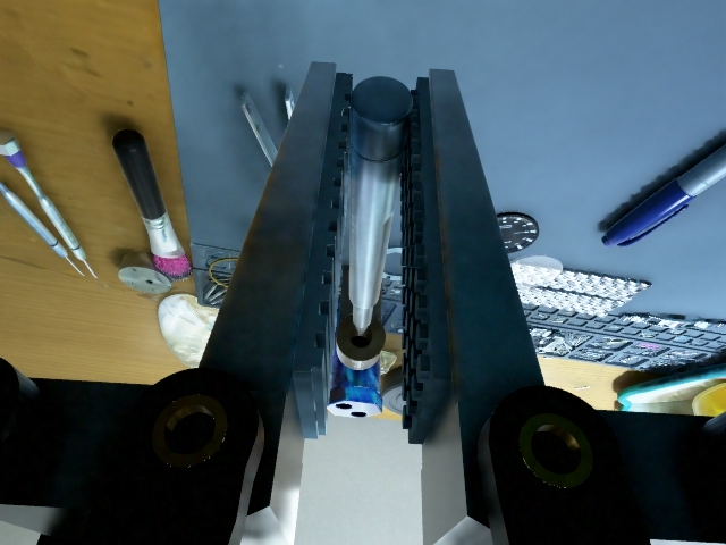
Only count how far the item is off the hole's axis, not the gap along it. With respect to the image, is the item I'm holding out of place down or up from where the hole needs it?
up
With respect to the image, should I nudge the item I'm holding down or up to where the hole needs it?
down
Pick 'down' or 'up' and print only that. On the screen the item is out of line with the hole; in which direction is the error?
up
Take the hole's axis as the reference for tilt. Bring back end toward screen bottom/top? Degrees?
Toward screen bottom, 4°
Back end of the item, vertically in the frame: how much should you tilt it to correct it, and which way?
4°, down
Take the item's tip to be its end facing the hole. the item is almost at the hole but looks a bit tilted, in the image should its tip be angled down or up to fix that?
its tip should be angled up.
